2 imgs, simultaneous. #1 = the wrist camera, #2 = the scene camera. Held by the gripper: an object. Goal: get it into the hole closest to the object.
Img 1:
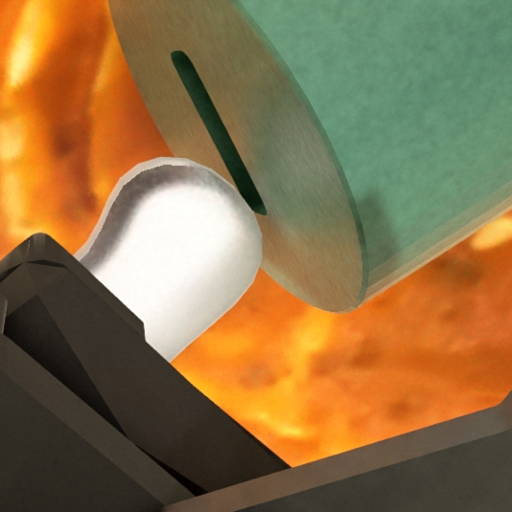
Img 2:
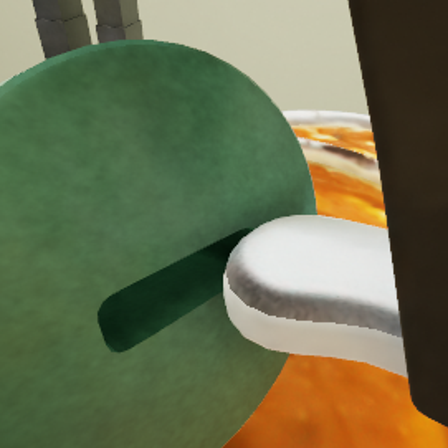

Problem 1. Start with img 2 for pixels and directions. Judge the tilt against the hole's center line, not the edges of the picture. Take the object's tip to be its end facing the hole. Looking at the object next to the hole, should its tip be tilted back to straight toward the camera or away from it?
Its tip should be tilted back away from the camera.
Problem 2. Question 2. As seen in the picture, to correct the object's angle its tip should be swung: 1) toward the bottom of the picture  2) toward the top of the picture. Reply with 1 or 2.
1
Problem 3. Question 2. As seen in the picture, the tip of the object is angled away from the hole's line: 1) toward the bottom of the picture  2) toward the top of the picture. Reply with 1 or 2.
2
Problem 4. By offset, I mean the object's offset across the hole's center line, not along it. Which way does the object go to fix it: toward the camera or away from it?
Toward the camera, 9 mm.
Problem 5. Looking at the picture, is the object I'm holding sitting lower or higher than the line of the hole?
higher
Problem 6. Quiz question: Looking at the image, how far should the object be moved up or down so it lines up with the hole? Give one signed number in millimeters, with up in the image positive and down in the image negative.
-10 mm
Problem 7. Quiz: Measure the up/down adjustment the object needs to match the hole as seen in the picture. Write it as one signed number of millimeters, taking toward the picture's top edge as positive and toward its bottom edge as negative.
-10 mm
